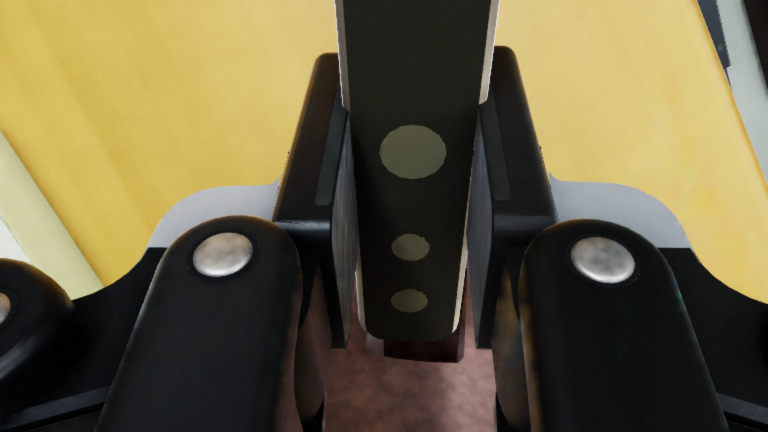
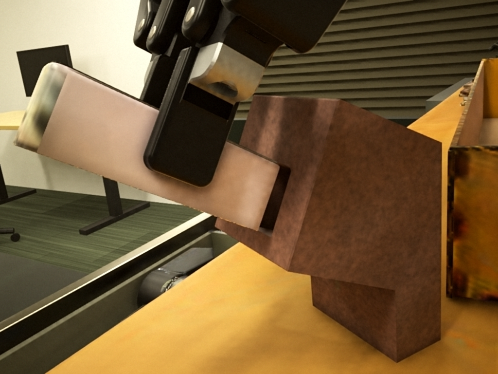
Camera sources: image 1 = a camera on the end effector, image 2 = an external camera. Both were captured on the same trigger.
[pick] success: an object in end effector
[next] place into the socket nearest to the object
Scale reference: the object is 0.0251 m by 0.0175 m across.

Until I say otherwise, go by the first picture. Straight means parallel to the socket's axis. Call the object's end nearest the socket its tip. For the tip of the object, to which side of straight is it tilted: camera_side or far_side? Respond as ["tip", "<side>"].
["tip", "far_side"]
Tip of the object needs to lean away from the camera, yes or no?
No
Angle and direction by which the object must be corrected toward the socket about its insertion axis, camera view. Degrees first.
5° clockwise
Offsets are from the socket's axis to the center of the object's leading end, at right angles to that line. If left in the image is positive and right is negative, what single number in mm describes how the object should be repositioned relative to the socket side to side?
-2.1 mm
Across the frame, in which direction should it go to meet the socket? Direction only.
right
